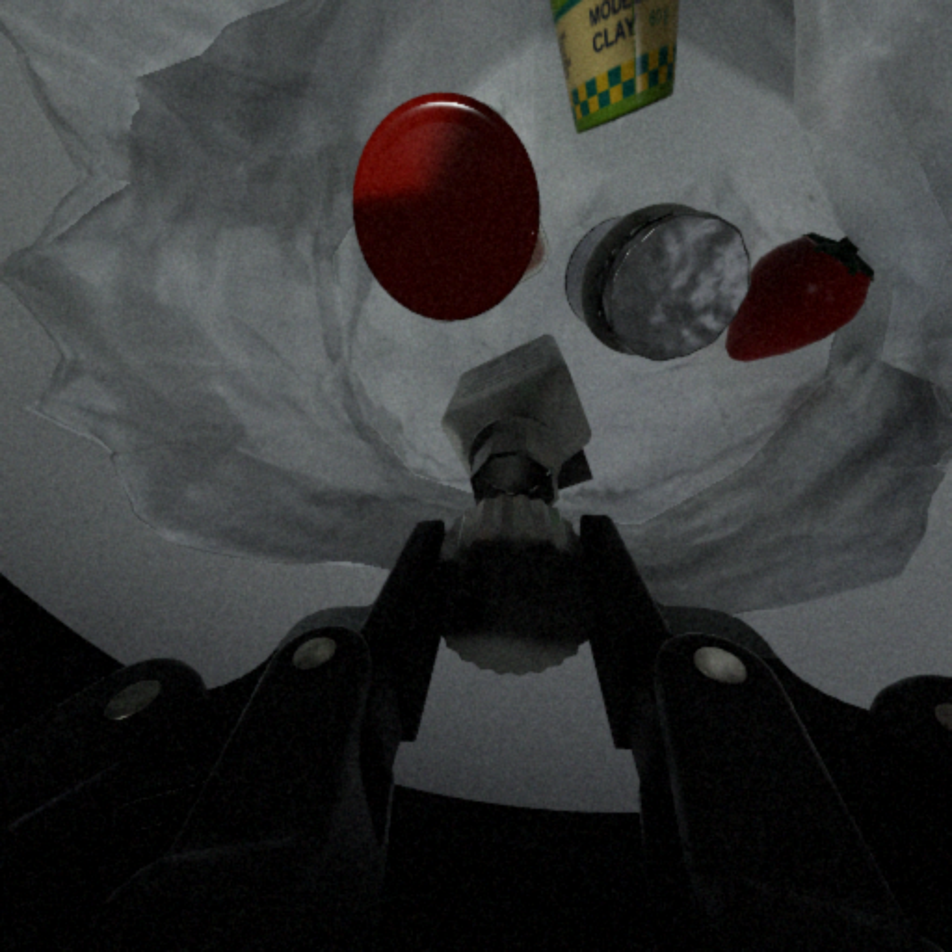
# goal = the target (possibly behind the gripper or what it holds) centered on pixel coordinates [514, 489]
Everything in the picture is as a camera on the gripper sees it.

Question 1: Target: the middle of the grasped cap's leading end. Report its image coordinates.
(511, 558)

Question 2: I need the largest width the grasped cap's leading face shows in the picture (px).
142 px

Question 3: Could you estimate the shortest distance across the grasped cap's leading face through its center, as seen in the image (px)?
124 px

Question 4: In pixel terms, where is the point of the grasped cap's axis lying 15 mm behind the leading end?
(511, 598)

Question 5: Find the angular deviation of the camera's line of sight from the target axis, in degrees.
32°

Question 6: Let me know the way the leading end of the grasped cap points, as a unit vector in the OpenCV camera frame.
[0.09, -0.32, 0.94]

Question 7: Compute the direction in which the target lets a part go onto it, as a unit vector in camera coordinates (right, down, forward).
[0.09, -0.50, 0.86]

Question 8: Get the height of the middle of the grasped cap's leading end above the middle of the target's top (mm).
30.7 mm

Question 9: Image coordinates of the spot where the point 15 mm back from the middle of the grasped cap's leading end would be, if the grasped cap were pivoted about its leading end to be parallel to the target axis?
(510, 610)

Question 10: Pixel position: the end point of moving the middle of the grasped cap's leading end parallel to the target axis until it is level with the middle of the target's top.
(512, 489)

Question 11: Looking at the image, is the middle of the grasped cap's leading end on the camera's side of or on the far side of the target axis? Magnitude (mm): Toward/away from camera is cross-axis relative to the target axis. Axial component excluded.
Camera's side, 0.2 mm

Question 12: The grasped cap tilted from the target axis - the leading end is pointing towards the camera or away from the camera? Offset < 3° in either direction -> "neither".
Away

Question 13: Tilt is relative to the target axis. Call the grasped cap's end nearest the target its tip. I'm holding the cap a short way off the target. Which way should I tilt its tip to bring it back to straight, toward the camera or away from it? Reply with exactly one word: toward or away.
toward
